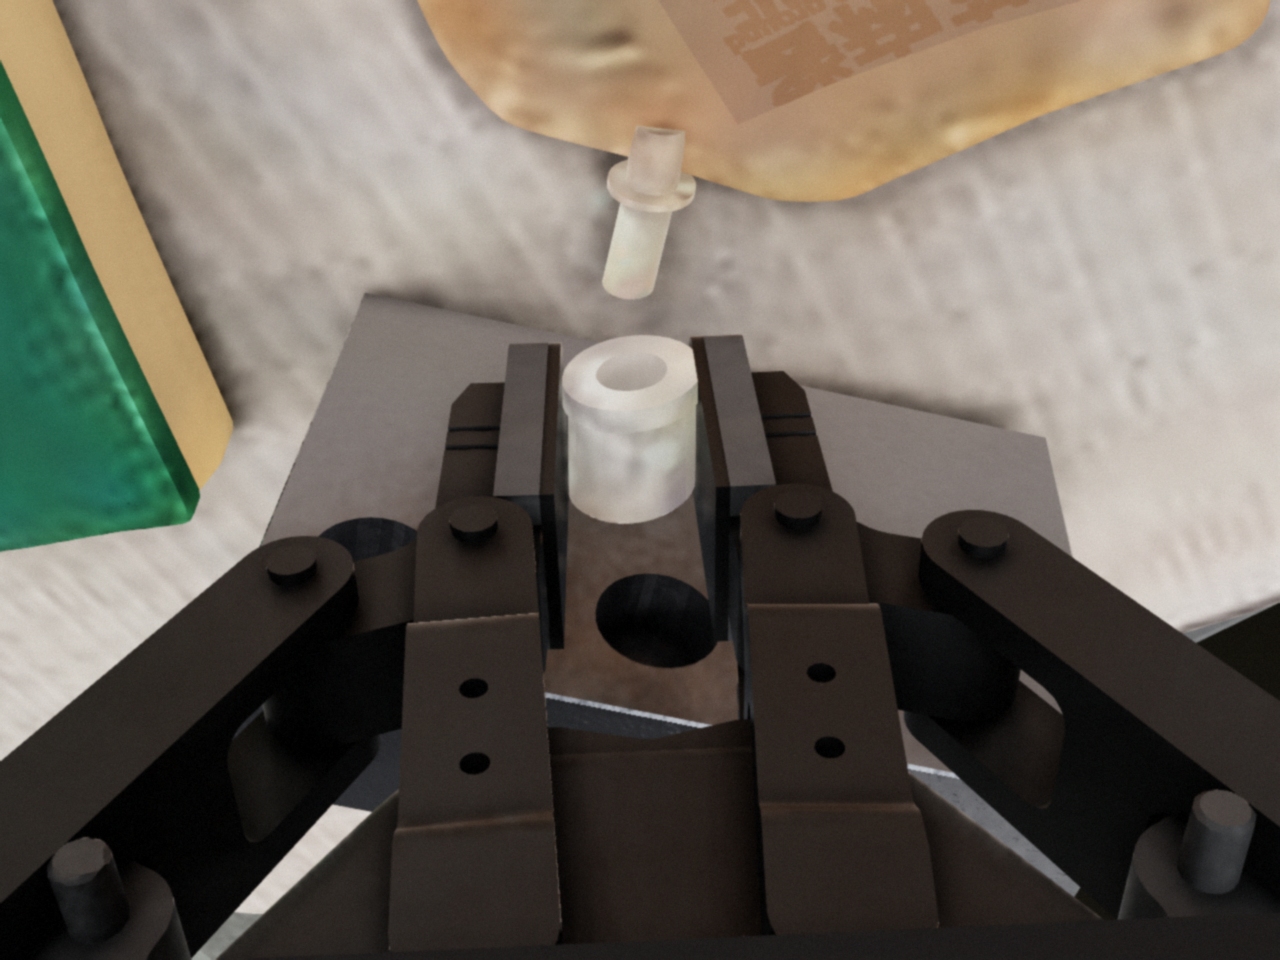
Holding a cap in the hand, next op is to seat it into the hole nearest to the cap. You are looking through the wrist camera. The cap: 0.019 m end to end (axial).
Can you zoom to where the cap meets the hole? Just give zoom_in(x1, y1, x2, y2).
zoom_in(360, 360, 820, 820)
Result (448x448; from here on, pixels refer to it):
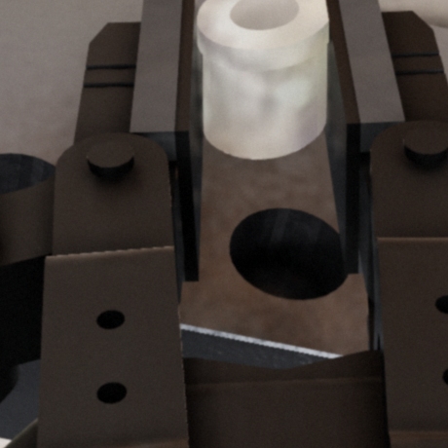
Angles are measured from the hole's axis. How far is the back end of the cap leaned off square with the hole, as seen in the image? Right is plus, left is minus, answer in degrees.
-11.8°
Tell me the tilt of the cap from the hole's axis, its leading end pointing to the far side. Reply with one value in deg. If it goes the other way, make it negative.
-4.4
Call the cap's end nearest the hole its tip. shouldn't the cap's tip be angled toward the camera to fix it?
no
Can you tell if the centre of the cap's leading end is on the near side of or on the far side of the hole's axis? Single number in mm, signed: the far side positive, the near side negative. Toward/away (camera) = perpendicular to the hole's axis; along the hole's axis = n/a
-4.6
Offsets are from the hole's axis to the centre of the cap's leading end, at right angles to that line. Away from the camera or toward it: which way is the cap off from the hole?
toward
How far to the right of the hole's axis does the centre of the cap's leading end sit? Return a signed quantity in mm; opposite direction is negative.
-8.3
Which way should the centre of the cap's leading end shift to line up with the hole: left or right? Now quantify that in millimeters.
right, 8.3 mm
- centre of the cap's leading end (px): (262, 130)
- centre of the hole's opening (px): (289, 252)
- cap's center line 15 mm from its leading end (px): (263, 33)
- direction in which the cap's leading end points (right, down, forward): [-0.01, 0.83, 0.55]
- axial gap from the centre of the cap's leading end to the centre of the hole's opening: 24.8 mm
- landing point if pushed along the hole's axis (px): (228, 258)
